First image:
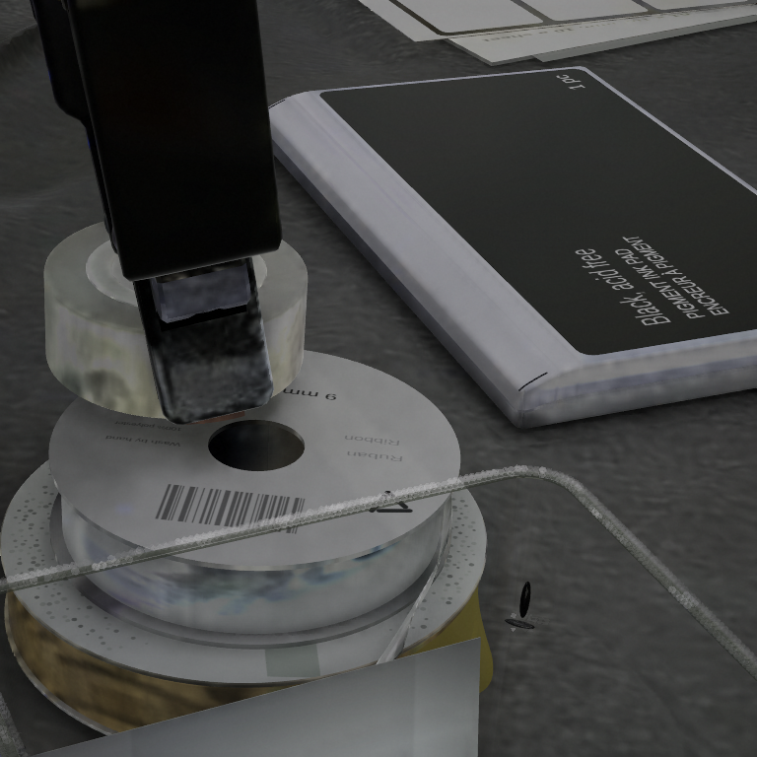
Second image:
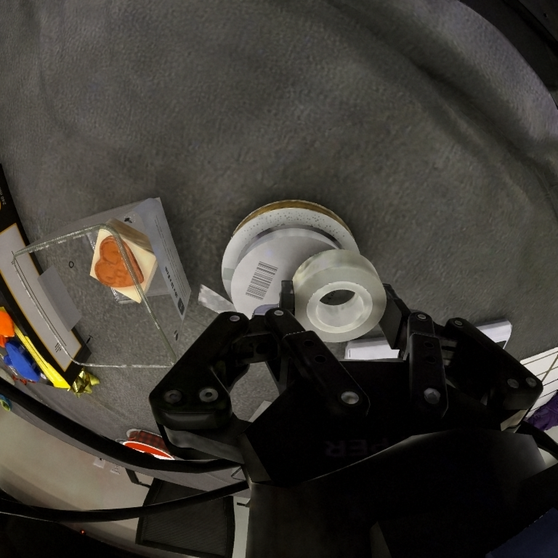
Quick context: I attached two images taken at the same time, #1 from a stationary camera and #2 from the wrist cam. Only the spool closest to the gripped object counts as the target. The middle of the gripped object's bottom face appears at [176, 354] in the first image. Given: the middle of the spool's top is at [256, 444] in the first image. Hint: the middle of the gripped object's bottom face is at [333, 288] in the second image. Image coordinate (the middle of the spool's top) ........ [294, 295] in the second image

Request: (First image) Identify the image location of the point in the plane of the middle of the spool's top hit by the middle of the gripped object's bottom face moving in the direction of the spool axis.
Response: [176, 392]
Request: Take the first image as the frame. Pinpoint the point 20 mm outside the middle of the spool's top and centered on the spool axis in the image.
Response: [259, 357]
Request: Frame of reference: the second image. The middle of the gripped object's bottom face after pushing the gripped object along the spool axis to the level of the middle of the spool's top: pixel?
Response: [331, 280]
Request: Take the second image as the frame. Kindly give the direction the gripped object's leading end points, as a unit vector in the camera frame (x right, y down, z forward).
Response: [0.03, -0.55, 0.84]
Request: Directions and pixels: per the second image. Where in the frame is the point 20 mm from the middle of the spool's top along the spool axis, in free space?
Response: [294, 315]
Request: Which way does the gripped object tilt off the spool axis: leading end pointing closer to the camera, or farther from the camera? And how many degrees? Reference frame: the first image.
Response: Farther, 0.3°
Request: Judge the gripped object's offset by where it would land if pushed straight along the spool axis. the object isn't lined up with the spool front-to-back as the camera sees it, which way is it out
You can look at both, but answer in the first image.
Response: back, away from the camera
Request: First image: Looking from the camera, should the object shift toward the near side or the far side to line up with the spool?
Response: Near side
